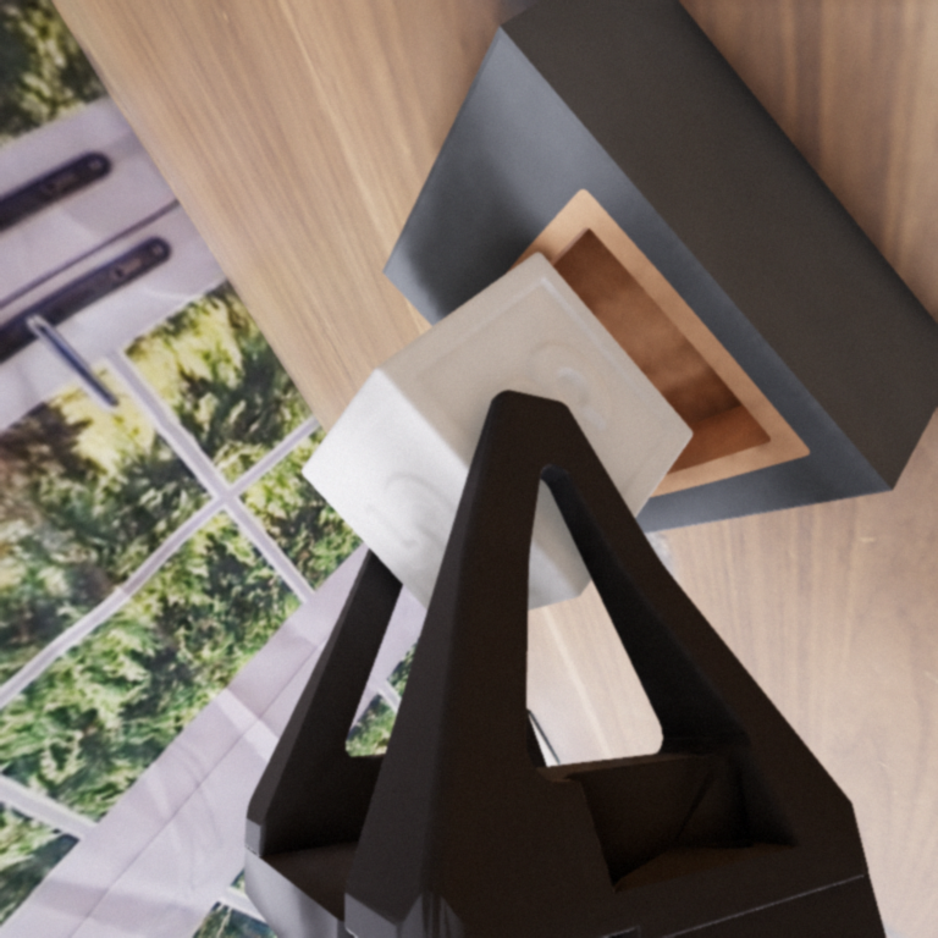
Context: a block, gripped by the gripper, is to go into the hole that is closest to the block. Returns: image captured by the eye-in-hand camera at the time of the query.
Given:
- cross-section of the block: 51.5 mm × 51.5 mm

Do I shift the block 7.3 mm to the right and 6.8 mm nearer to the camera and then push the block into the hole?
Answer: No. Swing the block's rear end 11 deg further from the camera, pivoting on its leading end. Then make that move, and guide it straight in.
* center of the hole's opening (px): [601, 383]
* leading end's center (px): [550, 393]
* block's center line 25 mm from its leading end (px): [492, 451]
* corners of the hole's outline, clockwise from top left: [586, 222], [776, 441], [611, 491], [474, 341]
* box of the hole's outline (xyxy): [474, 222, 776, 491]
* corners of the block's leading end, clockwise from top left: [541, 247], [697, 432], [558, 501], [437, 364]
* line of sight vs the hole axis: 52 deg
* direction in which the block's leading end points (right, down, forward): [0.59, -0.58, 0.57]
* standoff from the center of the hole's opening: 7.3 mm
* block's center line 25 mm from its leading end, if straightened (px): [487, 461]
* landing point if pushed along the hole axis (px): [567, 375]
